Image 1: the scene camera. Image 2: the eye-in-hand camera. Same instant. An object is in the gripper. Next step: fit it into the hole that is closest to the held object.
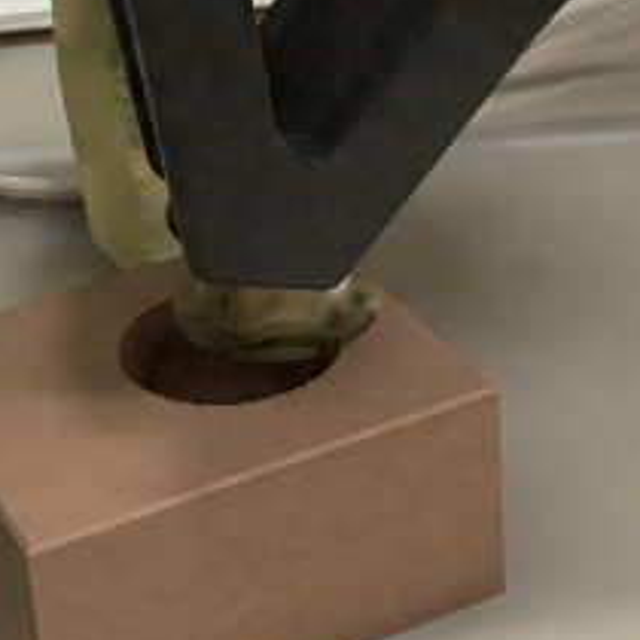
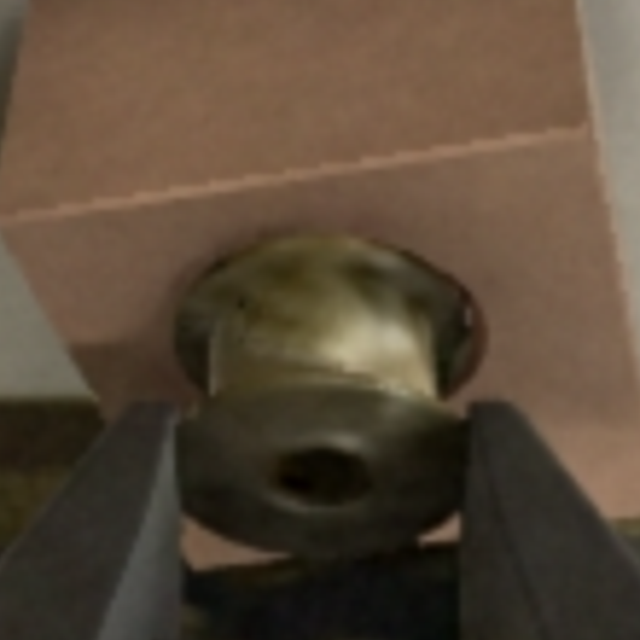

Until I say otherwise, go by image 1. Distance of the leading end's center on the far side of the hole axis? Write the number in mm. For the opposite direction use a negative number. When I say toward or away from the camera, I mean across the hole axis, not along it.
1
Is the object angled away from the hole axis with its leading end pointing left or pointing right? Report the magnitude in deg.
left, 1°
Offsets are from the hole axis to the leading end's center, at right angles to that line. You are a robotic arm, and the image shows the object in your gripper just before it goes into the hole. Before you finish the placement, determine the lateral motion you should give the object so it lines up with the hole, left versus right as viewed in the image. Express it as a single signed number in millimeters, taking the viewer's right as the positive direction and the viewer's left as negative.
-5 mm
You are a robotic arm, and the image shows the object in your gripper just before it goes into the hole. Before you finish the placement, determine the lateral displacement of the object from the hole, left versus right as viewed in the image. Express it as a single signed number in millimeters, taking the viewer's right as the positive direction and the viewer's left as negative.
+5 mm
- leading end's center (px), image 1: [276, 306]
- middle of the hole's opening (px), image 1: [231, 341]
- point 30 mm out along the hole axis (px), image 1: [205, 66]
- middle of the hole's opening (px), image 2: [331, 341]
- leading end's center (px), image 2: [322, 331]
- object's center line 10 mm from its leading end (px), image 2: [321, 455]
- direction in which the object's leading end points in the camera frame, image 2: [-0.01, -0.69, 0.72]
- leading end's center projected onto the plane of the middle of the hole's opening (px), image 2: [322, 299]
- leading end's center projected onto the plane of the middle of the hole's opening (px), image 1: [278, 329]
